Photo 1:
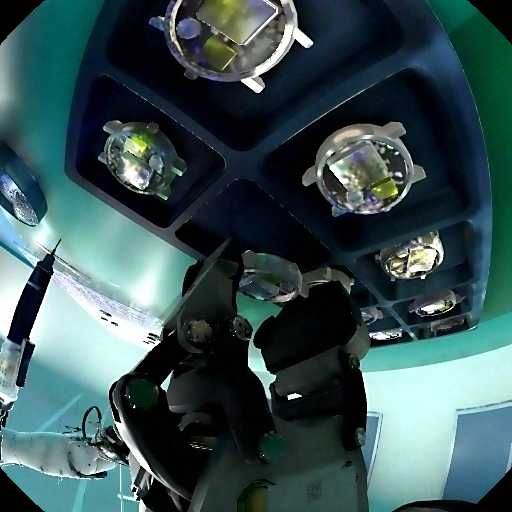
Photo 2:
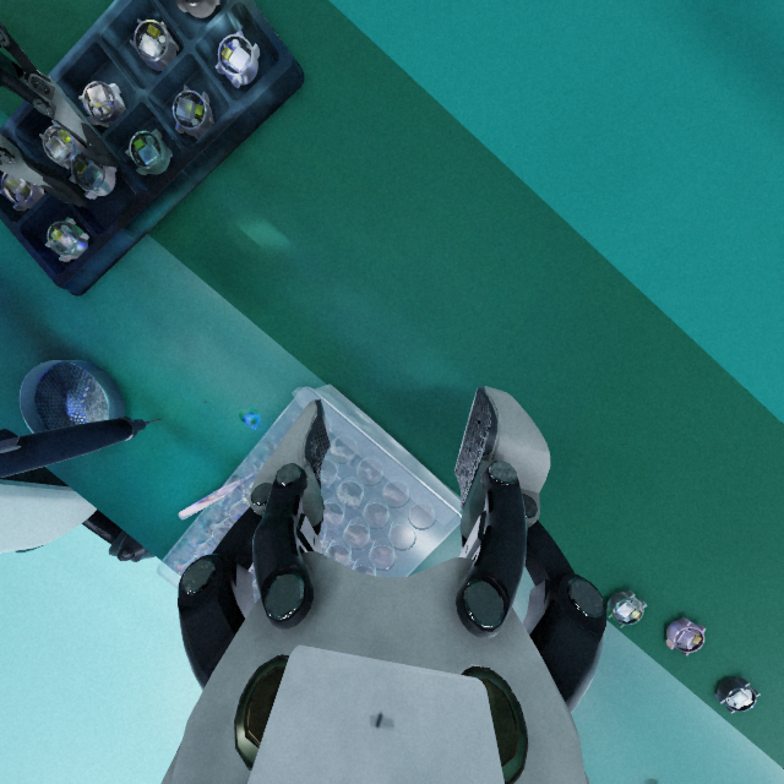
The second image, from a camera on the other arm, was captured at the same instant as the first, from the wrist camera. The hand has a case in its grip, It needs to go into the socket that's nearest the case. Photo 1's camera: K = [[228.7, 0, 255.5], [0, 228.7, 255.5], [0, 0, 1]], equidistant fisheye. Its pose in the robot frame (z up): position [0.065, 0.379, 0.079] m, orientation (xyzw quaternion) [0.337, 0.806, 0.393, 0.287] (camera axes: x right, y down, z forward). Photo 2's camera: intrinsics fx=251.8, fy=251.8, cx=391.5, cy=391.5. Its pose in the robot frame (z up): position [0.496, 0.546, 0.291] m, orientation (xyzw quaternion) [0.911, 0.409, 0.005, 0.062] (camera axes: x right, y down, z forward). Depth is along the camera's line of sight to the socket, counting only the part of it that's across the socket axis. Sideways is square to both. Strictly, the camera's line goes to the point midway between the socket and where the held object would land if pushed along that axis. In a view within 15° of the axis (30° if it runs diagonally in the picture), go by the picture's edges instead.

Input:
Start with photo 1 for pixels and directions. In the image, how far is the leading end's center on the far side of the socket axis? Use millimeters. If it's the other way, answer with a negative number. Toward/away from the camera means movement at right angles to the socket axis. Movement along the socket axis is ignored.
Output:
9
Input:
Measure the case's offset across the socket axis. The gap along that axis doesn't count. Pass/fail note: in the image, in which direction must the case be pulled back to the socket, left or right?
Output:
Left
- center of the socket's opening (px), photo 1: (249, 245)
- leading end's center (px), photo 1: (267, 271)
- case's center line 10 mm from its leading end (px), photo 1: (263, 288)
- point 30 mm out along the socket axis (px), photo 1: (234, 300)
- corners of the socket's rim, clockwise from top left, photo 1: (172, 235), (243, 173), (336, 257), (252, 283)
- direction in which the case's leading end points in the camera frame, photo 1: [0.20, -0.82, 0.53]
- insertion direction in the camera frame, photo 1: [0.20, -0.83, 0.53]
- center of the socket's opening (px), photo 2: (98, 192)
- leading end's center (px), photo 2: (100, 177)
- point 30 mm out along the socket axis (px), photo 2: (59, 170)
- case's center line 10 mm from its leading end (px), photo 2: (87, 170)
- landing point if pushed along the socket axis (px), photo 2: (108, 182)
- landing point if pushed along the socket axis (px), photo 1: (269, 259)
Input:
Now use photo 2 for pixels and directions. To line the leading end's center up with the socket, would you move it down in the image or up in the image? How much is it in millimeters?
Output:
14 mm down
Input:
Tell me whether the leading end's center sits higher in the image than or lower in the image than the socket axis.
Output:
higher
